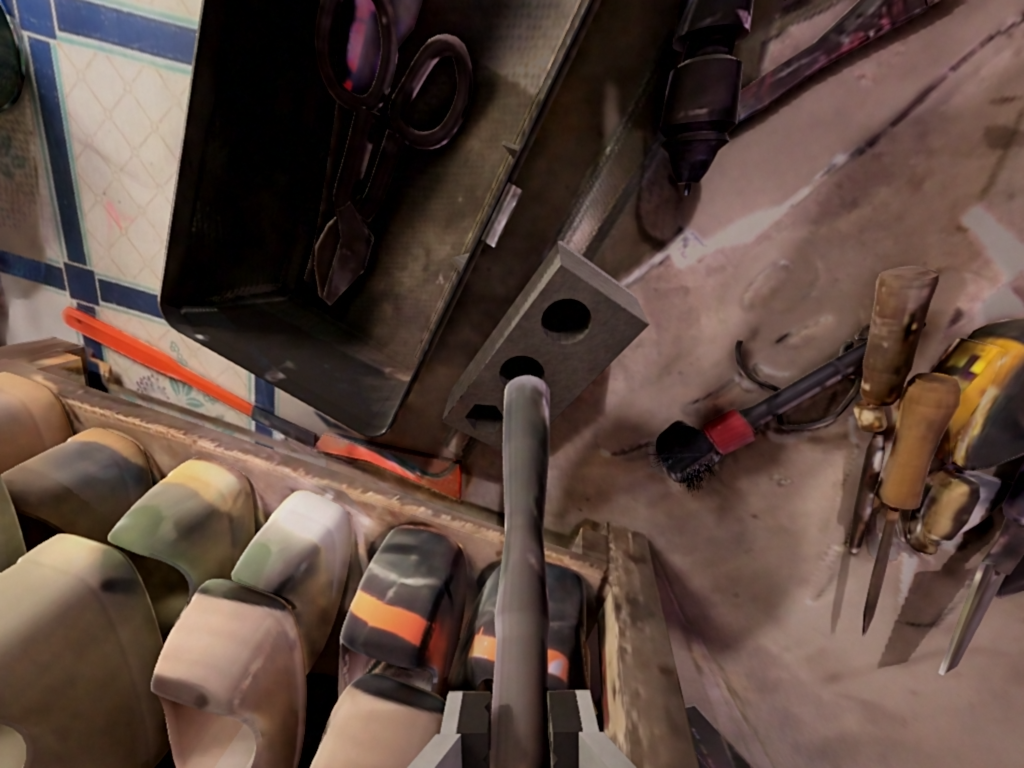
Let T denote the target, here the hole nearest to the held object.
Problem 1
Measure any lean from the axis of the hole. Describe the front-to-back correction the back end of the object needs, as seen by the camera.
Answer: Leaning toward the camera

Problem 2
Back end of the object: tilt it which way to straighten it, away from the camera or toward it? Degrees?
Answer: Toward the camera, 4°

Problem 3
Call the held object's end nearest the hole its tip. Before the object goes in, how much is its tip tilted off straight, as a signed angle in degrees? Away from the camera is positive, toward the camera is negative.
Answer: -4°

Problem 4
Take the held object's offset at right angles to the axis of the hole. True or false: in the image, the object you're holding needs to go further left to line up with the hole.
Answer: True
